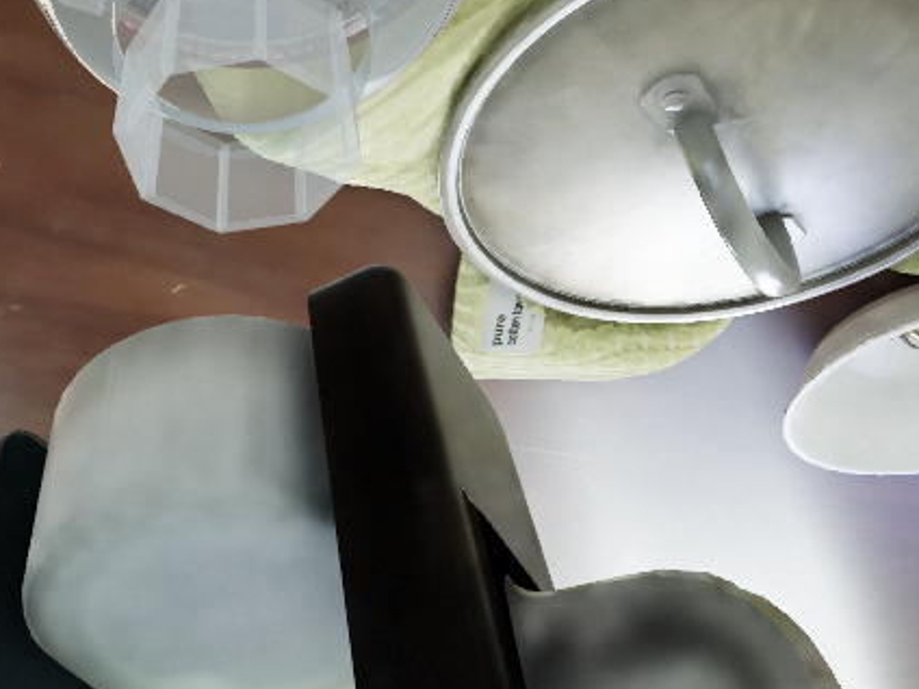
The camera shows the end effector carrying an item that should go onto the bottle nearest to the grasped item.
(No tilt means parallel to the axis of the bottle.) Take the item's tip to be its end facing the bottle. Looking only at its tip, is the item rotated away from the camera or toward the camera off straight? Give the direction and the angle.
Away from the camera, 12°
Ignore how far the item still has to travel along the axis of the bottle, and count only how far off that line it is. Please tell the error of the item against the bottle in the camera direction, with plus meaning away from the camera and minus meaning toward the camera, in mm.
+8 mm
